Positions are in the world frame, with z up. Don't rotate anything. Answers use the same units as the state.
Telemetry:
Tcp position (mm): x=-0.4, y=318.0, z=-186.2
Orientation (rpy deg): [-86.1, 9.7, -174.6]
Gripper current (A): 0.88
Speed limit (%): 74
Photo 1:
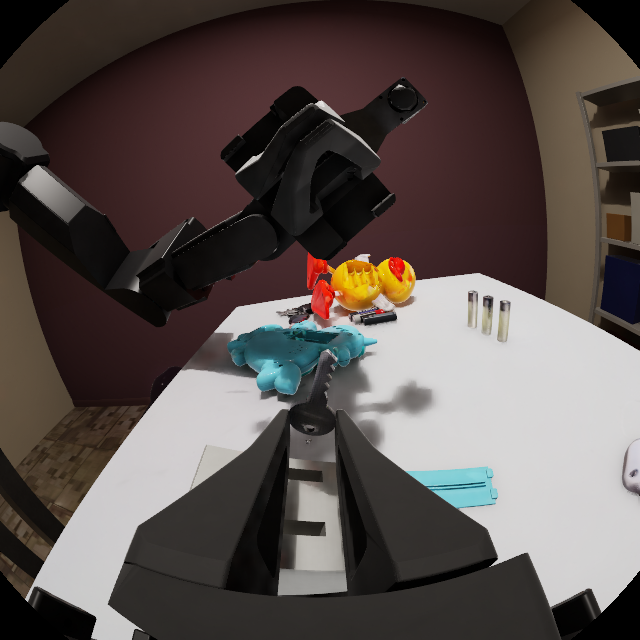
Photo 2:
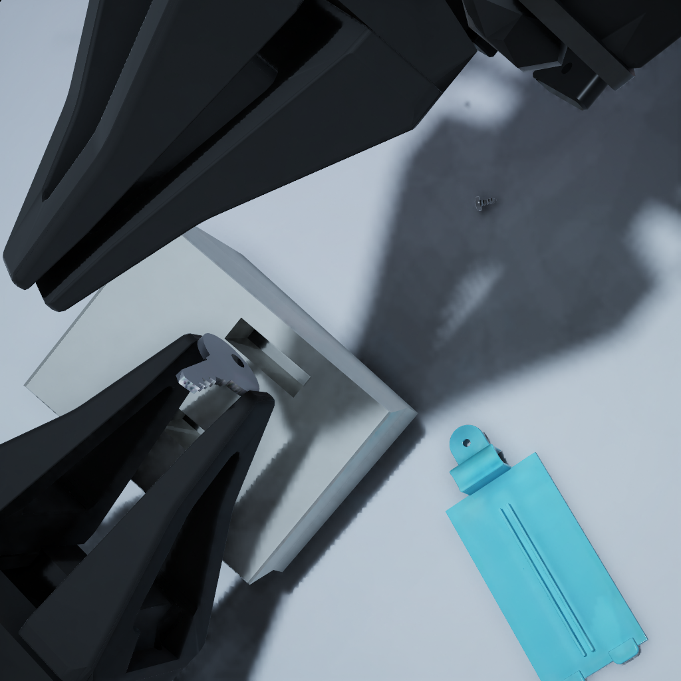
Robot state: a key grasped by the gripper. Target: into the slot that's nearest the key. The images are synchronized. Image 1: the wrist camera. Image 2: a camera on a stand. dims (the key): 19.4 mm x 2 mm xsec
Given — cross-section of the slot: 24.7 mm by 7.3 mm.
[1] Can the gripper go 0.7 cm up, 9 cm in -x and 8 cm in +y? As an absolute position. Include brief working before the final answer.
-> Now at x=-0.4, y=318.0, z=-186.2
Move by x=-90.0, y=80.0, z=7.0
x: -0.4 - 90.0 = -90.4
y: 318.0 + 80.0 = 398.0
z: -186.2 + 7.0 = -179.2
So: x=-90.4, y=398.0, z=-179.2
